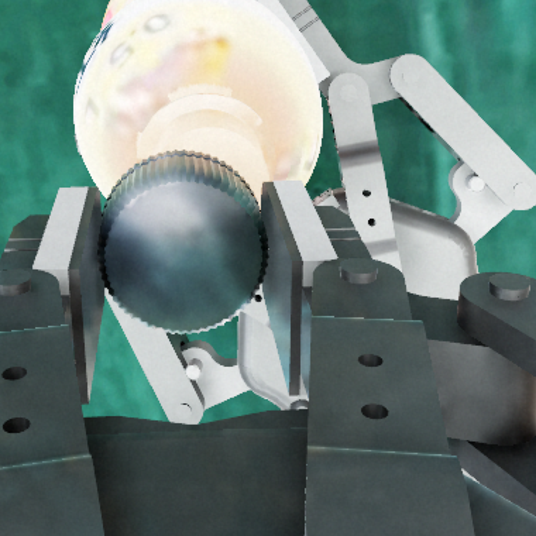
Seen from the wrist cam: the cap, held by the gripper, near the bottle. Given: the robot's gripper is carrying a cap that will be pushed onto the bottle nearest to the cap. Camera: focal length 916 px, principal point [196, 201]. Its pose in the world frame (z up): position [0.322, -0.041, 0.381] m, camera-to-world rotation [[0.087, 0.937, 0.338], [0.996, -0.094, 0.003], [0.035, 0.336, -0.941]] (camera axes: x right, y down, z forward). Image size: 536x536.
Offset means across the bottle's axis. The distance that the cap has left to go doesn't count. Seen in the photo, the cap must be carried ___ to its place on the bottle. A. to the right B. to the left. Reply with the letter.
A
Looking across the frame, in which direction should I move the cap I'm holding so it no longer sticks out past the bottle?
To the right.
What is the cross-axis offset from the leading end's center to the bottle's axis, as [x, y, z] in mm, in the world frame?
[-1.4, 6.3, 0.0]
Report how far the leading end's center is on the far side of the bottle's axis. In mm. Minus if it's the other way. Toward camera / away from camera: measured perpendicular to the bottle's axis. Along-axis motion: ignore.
1.4
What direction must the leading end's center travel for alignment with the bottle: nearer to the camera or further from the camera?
Nearer
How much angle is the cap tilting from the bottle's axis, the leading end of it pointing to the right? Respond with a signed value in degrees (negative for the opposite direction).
-1
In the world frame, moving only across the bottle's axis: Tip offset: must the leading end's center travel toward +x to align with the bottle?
No
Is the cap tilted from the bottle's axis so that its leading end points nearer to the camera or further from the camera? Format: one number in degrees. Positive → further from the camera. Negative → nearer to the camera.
4
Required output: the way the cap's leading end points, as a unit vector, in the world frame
[0.07, -0.01, -1.00]
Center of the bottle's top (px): [209, 186]
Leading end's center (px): [181, 228]
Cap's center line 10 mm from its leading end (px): [182, 244]
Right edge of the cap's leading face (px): [261, 219]
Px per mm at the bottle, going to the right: 4.9
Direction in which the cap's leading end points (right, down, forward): [-0.04, -0.27, 0.96]
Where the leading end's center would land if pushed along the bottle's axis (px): [179, 195]
